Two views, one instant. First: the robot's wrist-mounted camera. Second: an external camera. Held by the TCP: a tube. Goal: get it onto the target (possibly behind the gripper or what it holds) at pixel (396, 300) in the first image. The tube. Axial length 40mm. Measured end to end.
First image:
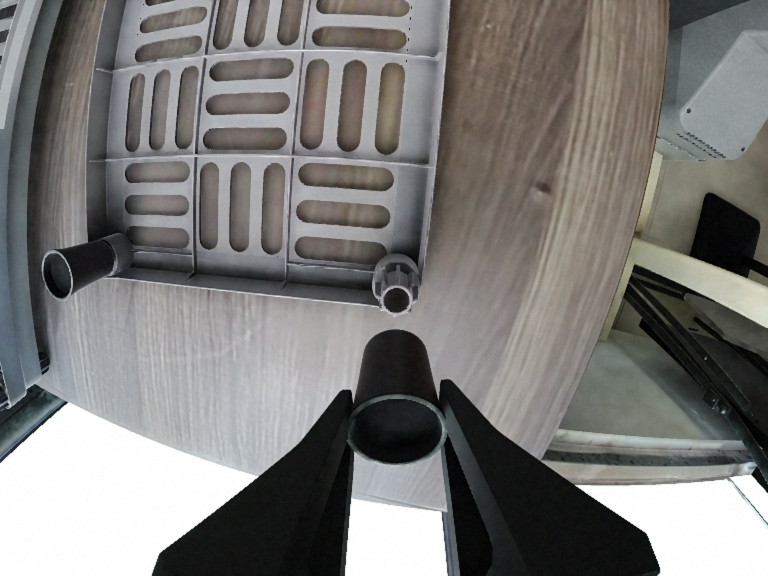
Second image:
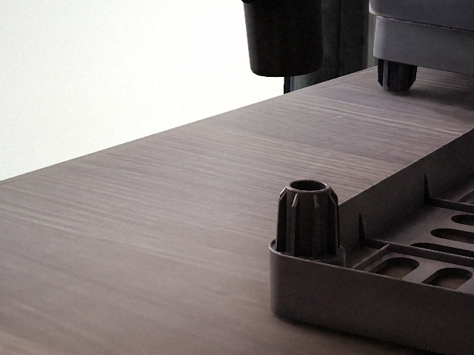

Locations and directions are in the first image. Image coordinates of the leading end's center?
[395, 355]
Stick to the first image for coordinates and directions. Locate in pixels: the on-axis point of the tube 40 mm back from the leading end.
[396, 434]
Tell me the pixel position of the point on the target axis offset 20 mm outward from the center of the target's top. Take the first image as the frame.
[396, 317]
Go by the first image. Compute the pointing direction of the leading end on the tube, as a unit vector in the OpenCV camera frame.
[0.02, -0.38, 0.92]
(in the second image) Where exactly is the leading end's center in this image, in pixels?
[287, 70]
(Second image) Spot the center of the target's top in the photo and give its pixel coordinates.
[308, 185]
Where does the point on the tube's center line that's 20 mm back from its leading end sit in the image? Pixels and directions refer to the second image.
[282, 6]
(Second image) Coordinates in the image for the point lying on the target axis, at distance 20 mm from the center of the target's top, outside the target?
[310, 123]
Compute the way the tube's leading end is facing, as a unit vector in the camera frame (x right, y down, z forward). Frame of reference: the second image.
[0.07, 0.96, 0.26]
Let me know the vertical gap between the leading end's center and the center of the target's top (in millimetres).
35.7 mm
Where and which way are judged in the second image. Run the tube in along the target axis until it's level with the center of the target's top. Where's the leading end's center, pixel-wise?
[284, 181]
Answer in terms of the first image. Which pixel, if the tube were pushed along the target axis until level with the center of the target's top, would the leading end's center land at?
[395, 318]
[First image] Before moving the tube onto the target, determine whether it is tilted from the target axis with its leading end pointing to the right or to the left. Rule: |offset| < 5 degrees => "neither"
neither
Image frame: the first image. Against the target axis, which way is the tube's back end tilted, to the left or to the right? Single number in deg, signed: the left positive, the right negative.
0
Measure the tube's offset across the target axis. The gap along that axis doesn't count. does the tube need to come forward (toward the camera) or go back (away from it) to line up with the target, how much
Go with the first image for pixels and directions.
forward, 8.4 mm
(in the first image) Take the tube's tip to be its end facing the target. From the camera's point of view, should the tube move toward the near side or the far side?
Toward the near side.
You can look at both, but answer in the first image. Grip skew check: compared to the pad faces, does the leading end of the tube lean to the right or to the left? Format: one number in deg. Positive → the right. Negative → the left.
0
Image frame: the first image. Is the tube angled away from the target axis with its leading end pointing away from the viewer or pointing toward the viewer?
toward
